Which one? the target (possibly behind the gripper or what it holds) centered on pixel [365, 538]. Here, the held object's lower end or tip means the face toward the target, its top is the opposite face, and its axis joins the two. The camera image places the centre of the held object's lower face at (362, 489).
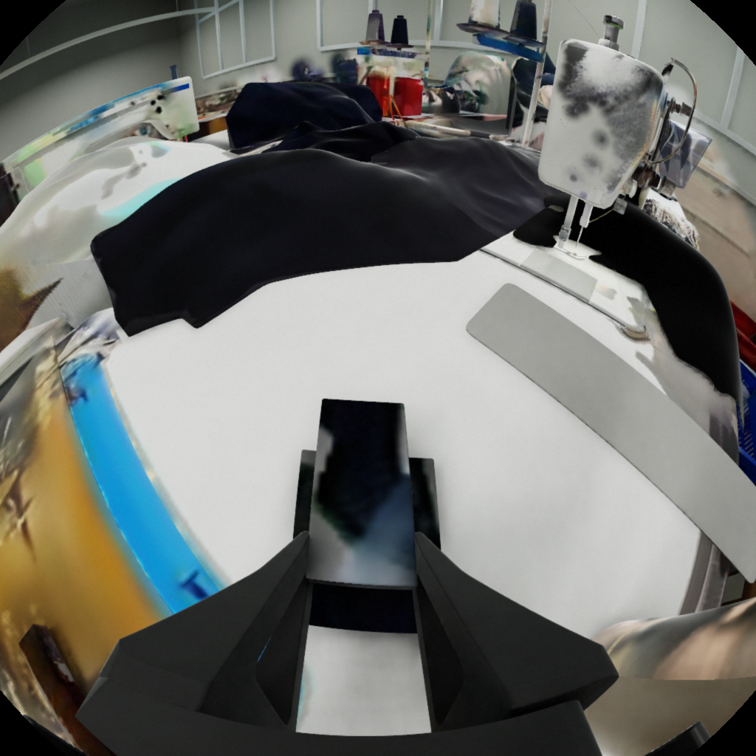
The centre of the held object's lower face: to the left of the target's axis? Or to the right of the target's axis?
left
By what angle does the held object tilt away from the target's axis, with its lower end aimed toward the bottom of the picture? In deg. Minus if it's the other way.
+6
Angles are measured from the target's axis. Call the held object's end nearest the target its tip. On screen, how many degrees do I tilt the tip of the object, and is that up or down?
6°, up
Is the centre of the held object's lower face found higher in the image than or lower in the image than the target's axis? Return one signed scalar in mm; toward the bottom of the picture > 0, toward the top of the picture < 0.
-15
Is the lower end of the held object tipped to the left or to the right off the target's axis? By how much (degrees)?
left, 1°
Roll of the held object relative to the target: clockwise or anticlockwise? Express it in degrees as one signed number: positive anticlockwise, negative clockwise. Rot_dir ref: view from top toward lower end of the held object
+1
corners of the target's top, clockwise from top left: (301, 449), (434, 452), (444, 632), (284, 628)
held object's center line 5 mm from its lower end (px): (362, 483)
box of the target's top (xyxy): [284, 449, 444, 632]
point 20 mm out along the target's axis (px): (364, 527)
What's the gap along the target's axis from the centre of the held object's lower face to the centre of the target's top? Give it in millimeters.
Can't tell exactly when looking along the axis: about 15 to 29 mm. A side view would settle it.
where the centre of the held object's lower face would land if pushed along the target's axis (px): (363, 503)
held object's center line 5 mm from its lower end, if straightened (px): (361, 485)
